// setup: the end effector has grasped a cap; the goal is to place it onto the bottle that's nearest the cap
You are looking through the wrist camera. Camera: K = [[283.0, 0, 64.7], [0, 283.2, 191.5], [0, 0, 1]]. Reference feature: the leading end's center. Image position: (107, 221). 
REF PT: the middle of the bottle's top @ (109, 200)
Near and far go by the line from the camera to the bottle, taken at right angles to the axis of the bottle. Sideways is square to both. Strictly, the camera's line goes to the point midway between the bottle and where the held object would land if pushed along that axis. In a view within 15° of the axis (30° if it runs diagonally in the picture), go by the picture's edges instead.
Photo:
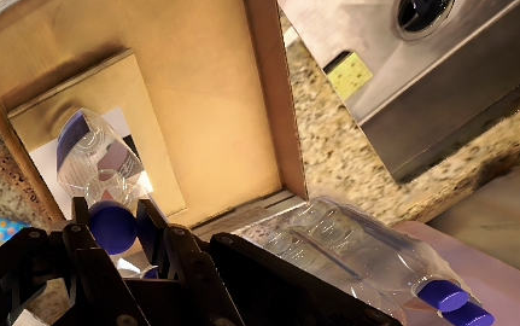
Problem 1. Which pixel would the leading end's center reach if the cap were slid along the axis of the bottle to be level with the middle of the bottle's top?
(102, 207)
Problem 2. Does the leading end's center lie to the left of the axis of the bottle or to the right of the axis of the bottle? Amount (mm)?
Left, 6.6 mm
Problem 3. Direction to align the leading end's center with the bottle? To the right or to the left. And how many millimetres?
Right, 6.6 mm
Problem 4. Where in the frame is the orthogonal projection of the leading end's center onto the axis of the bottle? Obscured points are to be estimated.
(115, 214)
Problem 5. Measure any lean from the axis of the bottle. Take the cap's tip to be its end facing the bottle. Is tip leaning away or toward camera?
away
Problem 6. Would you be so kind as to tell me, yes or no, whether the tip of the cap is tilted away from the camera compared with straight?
Yes
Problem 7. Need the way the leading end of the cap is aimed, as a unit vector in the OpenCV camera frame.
[-0.02, -0.16, 0.99]
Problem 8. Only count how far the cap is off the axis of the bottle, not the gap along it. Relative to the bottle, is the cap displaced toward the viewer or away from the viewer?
Away from the viewer
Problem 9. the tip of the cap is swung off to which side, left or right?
left
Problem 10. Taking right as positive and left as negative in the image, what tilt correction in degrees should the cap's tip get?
5°
